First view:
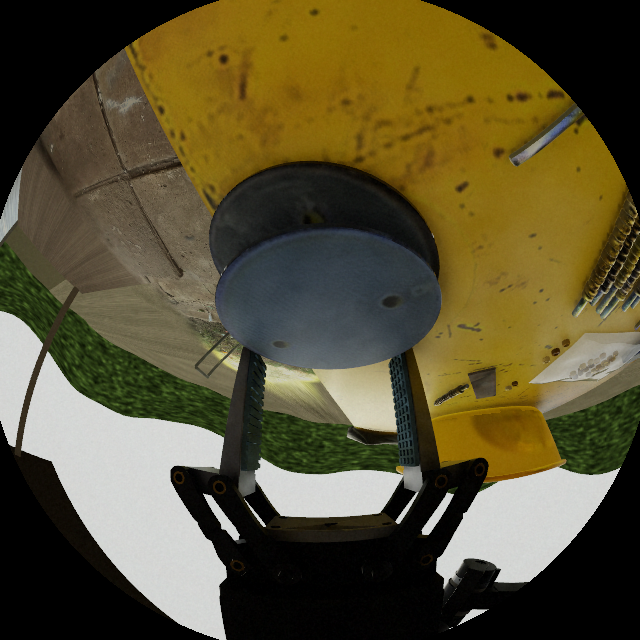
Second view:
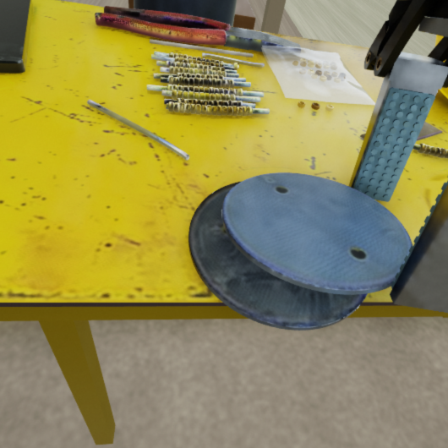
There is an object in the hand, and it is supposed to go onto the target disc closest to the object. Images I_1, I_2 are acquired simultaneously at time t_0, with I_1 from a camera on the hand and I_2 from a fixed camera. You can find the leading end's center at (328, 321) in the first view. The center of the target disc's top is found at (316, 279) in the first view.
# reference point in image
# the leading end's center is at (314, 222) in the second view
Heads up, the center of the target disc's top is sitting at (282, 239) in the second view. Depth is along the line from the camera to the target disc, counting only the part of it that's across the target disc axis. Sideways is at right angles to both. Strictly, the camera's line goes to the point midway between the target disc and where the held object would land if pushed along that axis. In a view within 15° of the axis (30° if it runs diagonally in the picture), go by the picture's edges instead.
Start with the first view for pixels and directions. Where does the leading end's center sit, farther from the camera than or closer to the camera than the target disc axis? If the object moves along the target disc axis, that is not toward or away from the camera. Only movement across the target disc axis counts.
Farther

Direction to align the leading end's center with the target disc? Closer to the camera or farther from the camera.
Closer

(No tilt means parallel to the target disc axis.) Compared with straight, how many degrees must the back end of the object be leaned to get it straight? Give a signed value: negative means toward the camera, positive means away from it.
+4°

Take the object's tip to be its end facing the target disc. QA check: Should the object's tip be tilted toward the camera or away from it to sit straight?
The tip should be tilted 4° toward the camera.

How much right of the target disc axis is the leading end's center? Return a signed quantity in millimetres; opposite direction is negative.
8

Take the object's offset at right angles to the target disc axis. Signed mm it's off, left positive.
-8 mm
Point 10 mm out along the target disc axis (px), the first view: (311, 300)
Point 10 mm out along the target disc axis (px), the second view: (287, 225)
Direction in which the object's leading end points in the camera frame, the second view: [-0.13, 0.83, 0.55]
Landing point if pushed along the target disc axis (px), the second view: (308, 235)
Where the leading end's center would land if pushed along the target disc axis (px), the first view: (332, 302)
